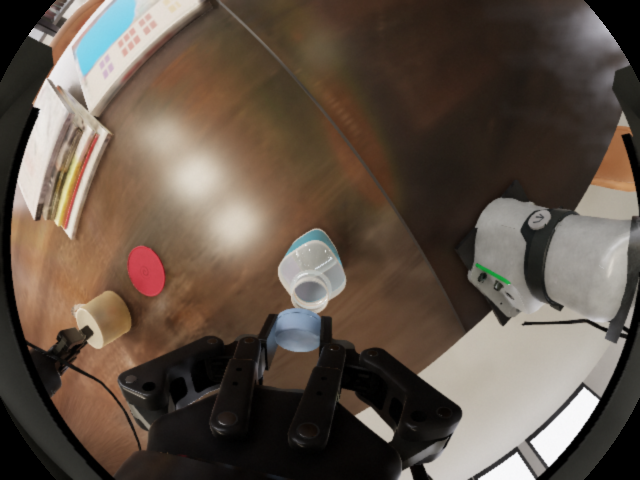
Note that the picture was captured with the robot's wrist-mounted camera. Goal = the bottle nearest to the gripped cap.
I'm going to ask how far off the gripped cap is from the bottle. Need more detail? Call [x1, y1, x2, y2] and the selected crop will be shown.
[240, 260, 360, 380]
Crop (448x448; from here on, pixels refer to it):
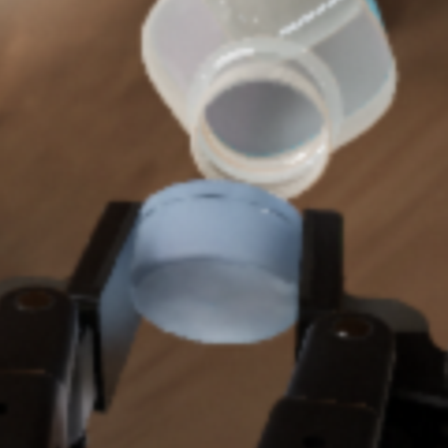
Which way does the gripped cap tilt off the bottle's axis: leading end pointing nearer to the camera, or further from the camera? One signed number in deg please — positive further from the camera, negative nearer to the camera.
-25
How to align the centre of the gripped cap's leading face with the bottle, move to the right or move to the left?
right
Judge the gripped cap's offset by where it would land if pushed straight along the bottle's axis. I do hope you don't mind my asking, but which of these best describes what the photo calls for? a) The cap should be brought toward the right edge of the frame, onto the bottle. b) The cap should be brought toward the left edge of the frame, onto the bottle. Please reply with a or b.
a
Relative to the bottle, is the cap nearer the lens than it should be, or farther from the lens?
Farther
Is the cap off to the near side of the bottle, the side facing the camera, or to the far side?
far
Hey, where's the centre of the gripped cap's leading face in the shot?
[222, 231]
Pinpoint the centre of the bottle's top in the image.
[260, 142]
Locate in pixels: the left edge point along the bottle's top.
[190, 132]
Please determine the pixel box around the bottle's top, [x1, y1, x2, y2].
[190, 76, 331, 205]
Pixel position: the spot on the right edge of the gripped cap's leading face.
[308, 240]
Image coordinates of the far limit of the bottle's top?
[252, 204]
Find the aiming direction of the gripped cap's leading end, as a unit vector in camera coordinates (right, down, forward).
[0.03, -0.57, 0.82]
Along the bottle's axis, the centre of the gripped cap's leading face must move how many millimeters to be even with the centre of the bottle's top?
13.6 mm
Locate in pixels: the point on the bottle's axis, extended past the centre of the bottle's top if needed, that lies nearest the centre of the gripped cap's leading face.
[257, 172]
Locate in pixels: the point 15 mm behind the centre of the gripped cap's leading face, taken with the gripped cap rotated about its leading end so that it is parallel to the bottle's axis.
[215, 274]
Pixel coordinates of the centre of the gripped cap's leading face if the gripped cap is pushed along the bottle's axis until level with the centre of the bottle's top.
[228, 198]
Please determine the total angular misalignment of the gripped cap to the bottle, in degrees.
25°
